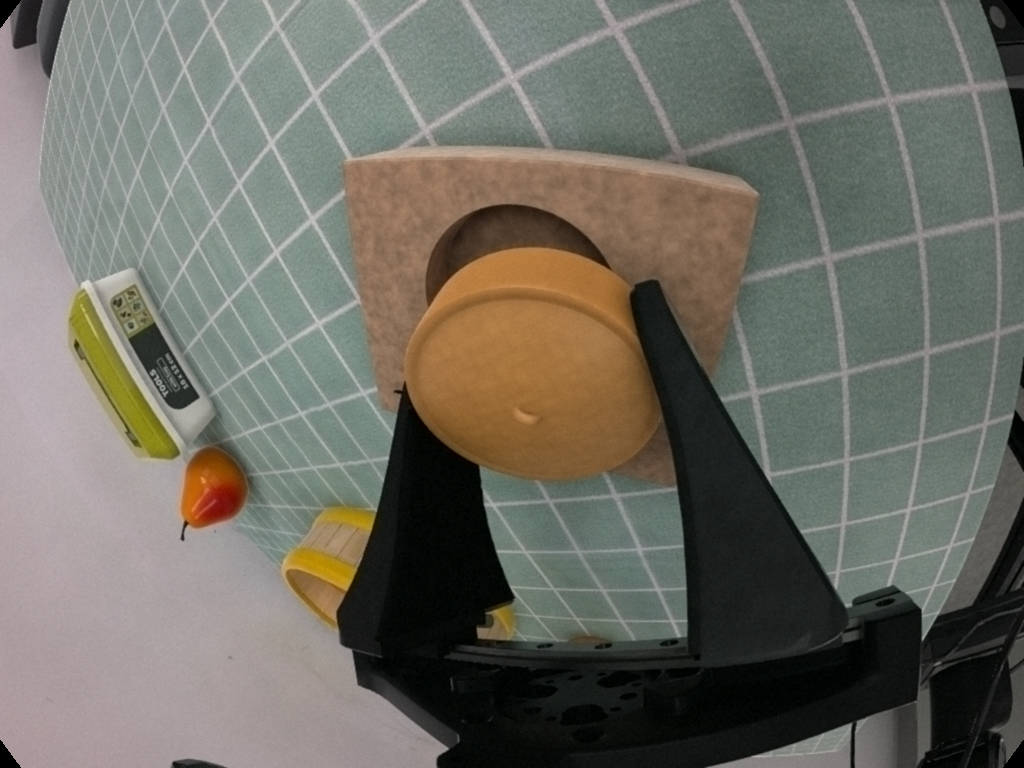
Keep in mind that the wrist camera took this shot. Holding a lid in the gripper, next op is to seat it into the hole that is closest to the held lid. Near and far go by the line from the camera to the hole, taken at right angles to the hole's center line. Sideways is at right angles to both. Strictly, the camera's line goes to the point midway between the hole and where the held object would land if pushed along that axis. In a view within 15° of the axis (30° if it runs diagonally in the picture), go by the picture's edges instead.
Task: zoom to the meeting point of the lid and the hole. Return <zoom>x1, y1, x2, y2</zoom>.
<zoom>310, 100, 830, 620</zoom>
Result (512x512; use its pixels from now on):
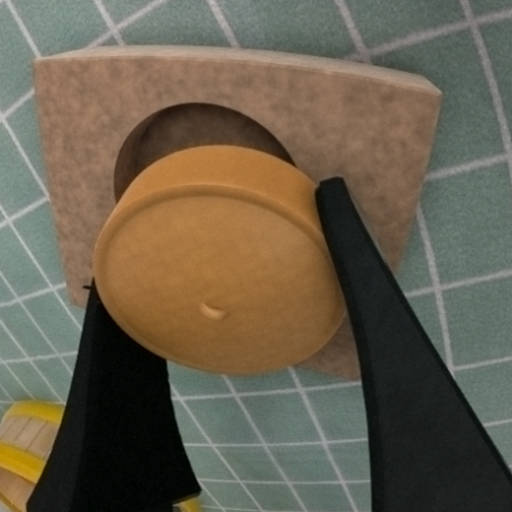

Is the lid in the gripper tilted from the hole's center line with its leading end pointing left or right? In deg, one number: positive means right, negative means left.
-12

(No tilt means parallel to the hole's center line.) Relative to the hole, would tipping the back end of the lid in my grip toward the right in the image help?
No

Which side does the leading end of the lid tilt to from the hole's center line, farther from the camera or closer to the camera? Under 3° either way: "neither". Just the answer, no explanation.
neither

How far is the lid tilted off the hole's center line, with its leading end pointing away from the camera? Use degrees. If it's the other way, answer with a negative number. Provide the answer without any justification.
-1

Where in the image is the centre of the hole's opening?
(203, 204)

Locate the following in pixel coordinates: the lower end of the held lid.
(226, 252)

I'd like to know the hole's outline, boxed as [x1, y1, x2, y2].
[114, 102, 306, 290]

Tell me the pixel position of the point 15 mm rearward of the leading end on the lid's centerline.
(218, 291)

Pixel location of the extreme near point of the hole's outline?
(259, 123)

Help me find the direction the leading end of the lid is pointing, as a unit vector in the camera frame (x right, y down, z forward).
[0.19, -0.67, 0.72]

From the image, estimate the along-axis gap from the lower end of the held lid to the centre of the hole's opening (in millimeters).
18.1

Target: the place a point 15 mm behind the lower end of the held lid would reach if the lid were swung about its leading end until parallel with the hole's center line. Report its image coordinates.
(207, 283)

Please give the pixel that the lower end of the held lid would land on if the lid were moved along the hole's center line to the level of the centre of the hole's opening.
(245, 222)
